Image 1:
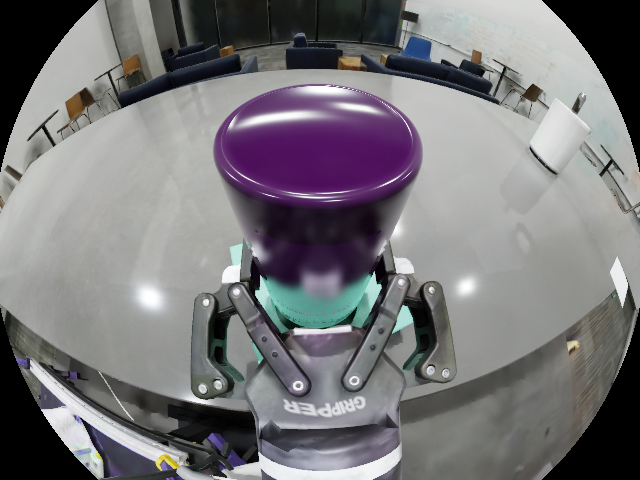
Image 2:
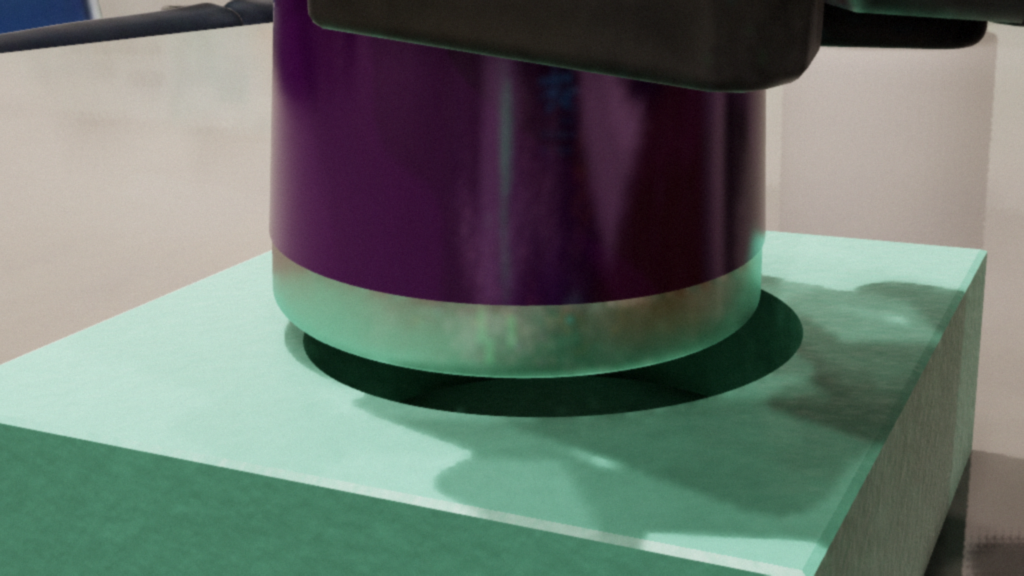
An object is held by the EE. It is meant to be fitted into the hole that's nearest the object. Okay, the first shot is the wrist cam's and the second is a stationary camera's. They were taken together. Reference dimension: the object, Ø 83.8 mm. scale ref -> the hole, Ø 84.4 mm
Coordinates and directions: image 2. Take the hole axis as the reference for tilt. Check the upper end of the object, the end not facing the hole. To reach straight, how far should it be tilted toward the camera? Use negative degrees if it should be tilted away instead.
-3°

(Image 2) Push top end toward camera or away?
away

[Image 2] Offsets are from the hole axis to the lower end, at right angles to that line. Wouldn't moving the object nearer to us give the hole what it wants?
Yes

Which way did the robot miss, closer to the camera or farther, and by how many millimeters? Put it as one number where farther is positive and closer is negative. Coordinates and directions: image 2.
+5.3 mm

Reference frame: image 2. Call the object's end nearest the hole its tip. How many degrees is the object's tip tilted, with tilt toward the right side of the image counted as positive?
-2°
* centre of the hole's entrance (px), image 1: (316, 292)
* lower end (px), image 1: (316, 282)
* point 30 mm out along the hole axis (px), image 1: (317, 280)
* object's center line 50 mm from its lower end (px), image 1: (316, 260)
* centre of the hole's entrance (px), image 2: (551, 323)
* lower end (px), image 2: (516, 286)
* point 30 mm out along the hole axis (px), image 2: (548, 150)
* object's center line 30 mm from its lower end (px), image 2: (518, 116)
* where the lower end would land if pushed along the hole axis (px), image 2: (517, 314)
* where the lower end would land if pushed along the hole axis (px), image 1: (316, 284)

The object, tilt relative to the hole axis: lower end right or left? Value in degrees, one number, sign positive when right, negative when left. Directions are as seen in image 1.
0
